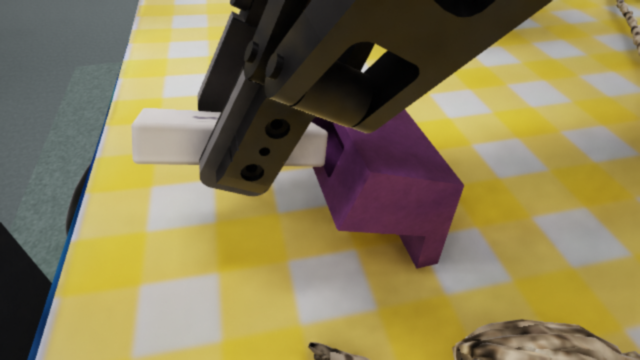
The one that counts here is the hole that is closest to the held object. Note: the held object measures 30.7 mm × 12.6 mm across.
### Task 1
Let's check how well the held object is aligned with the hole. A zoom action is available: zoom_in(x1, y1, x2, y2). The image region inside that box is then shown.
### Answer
zoom_in(110, 0, 430, 320)
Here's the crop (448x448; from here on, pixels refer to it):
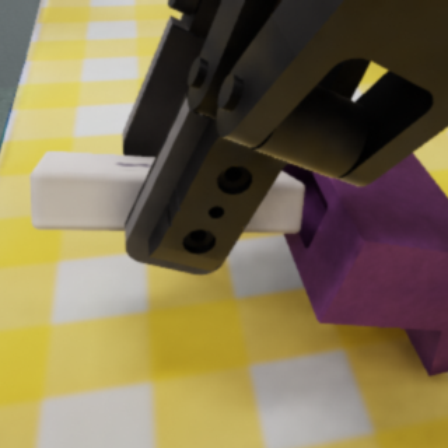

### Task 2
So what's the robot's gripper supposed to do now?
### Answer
Swing the held object's back end 7 deg up in the image and 6 deg closer to the camera, pivoting on its leading end. Roll it 23 deg clockwise, as seen from its back end. Move the held object 1.8 mm up in the image and 1.5 mm closer to the camera. Then slide it straight in.

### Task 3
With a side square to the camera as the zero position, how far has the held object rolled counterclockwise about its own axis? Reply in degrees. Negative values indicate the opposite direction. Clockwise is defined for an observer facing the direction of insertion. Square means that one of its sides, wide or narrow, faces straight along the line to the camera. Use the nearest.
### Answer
-12

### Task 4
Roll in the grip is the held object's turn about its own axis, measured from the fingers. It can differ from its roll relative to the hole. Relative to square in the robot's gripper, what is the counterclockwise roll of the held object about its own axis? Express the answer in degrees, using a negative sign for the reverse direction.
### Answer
25
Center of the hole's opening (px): [299, 191]
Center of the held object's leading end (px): [285, 195]
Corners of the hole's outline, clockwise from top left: [293, 136], [329, 206], [306, 251], [275, 178]
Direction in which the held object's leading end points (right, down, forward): [0.95, 0.00, 0.32]
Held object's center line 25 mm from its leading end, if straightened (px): [192, 180]
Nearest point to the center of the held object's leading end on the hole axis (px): [289, 189]
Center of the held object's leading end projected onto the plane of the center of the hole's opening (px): [296, 197]
